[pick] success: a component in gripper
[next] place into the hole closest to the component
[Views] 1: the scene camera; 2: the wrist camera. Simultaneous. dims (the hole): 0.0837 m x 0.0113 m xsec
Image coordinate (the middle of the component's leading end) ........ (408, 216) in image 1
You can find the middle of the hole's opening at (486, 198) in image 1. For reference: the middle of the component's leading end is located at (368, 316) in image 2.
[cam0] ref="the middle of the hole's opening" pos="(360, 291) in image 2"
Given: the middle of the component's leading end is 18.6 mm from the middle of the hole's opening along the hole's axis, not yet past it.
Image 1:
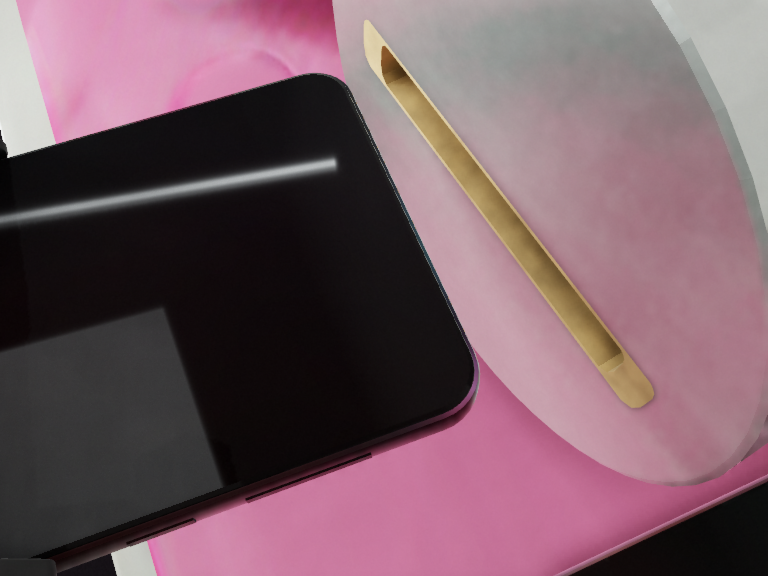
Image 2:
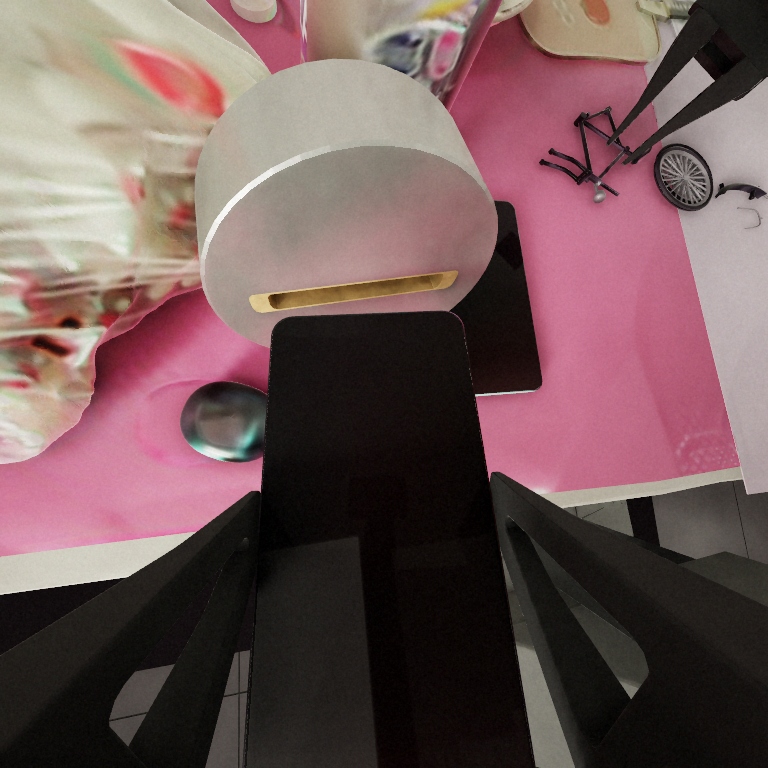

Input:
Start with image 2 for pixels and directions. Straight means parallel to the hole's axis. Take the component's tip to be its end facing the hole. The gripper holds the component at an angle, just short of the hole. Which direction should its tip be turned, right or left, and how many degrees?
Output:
Left, 11 degrees
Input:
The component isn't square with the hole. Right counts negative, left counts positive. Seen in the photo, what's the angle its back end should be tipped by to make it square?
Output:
-11°
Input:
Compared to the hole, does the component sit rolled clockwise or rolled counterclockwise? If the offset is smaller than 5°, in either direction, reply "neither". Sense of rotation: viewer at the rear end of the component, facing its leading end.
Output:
counterclockwise
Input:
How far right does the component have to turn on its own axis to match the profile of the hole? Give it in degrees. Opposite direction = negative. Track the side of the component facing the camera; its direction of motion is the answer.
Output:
7
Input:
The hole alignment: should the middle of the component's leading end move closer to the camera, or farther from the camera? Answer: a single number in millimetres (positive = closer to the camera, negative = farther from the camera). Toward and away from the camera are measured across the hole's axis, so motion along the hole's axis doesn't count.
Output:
-7.1
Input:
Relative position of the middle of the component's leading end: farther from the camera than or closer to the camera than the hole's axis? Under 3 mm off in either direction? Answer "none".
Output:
closer
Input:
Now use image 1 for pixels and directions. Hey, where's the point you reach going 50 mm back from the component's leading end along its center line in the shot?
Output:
(145, 299)
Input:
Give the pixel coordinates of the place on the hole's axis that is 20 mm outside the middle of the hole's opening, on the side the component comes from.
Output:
(403, 241)
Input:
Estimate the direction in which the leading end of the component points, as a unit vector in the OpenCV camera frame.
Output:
[0.94, -0.31, 0.13]
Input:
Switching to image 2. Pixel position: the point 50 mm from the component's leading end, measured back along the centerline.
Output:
(374, 430)
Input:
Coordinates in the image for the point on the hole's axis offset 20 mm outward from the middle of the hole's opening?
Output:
(370, 327)
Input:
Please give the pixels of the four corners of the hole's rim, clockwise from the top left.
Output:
(266, 294), (444, 273), (438, 288), (272, 310)
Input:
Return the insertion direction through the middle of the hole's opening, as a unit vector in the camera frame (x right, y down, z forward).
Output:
[-0.25, -0.92, 0.31]
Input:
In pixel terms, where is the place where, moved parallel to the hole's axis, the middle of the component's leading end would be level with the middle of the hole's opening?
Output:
(359, 281)
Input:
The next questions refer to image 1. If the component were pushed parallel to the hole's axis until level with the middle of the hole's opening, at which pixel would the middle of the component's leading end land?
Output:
(489, 174)
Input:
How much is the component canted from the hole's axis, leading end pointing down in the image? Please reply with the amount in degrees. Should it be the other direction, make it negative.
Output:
9
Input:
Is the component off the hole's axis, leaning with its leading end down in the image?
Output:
yes
